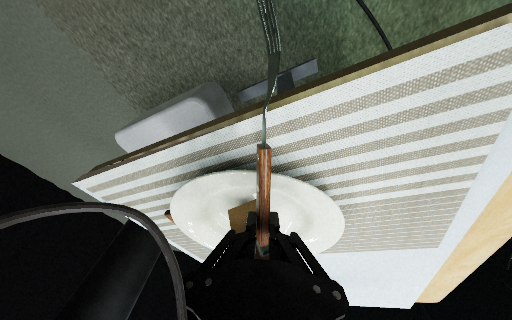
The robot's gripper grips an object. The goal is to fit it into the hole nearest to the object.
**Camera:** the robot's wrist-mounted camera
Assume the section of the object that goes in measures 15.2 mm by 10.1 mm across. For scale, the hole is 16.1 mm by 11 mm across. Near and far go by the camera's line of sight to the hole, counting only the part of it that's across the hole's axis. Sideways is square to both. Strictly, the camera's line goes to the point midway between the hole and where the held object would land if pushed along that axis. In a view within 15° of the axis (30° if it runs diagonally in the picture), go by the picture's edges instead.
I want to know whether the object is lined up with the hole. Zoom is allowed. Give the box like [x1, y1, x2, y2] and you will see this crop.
[200, 190, 300, 290]
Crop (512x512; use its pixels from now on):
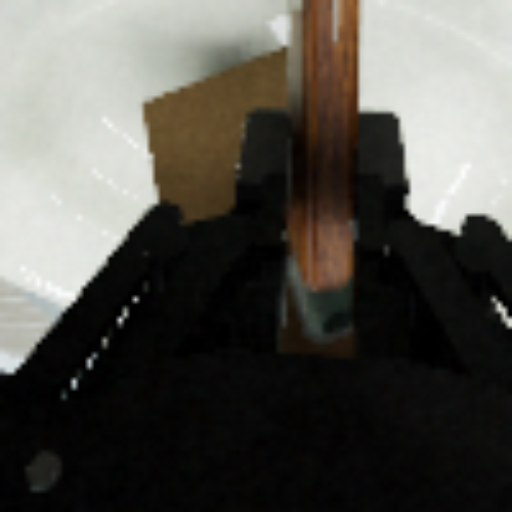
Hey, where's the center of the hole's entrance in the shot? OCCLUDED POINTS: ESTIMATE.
(326, 287)
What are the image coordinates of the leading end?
(320, 264)
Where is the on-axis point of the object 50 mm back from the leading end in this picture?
(323, 54)
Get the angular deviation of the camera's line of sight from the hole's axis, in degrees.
25 degrees
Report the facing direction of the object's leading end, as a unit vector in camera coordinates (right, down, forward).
[0.00, 0.91, 0.41]
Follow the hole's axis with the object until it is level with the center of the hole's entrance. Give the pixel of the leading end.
(324, 273)
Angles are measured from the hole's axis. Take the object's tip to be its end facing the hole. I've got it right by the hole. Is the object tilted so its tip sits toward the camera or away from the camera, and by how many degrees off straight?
Tip toward the camera, 9°
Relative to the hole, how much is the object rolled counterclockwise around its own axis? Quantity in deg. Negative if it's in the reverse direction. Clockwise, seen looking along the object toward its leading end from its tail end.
-1
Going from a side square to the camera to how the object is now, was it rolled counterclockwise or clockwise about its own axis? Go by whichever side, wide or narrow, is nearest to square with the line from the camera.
Counterclockwise
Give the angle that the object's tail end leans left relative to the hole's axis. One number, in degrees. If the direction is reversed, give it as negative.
-18
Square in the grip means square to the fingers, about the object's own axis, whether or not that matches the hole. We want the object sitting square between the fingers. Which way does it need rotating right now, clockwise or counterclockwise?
It needs rotating clockwise, by 16°.
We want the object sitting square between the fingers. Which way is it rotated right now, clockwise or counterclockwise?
Right now it's rotated counterclockwise, by 16°.
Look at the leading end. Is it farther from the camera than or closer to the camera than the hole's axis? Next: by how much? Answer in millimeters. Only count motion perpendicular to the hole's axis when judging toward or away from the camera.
Farther, 2.5 mm
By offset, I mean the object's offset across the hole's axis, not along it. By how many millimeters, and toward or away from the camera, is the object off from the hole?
2.5 mm away from the camera.
